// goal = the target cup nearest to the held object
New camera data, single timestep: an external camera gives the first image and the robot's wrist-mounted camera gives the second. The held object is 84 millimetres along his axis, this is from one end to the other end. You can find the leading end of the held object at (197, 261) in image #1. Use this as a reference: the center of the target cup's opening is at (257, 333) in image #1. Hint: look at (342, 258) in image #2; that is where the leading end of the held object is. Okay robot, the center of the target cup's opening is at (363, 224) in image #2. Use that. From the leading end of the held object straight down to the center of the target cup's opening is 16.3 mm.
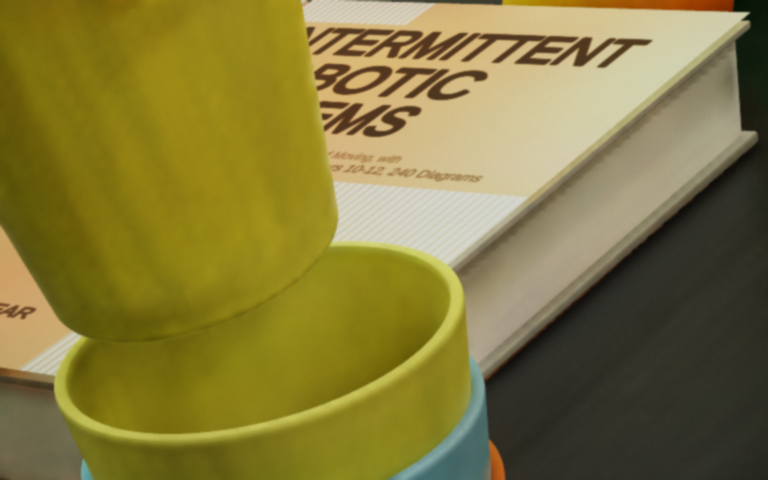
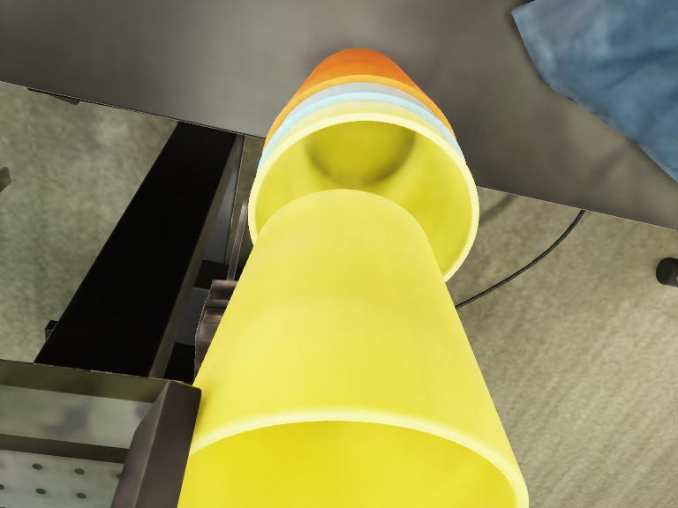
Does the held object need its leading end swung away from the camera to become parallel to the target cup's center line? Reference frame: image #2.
Yes
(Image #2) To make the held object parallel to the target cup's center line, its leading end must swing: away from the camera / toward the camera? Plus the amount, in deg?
7° away
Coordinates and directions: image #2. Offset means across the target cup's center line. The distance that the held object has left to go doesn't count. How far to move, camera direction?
3 mm toward the camera.
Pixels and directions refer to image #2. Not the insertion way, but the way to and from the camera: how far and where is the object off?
3 mm too far from the camera
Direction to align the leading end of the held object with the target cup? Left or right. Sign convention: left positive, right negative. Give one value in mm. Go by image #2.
-7
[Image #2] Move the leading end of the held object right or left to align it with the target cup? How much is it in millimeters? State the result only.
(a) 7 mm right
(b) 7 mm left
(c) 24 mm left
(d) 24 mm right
a
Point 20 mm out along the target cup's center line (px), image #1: (231, 237)
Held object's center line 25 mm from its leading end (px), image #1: (153, 146)
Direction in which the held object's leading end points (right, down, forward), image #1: [0.28, 0.83, 0.47]
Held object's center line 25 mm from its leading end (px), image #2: (341, 315)
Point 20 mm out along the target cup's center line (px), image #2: (364, 257)
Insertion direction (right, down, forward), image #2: [0.01, -0.56, 0.83]
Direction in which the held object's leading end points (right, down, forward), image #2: [0.01, -0.65, 0.76]
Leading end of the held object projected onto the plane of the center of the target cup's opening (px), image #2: (342, 231)
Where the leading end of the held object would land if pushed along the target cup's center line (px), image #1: (218, 338)
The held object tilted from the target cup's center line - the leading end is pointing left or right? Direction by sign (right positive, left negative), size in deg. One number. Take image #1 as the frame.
5
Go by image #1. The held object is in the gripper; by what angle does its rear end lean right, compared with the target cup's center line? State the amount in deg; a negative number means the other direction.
-5
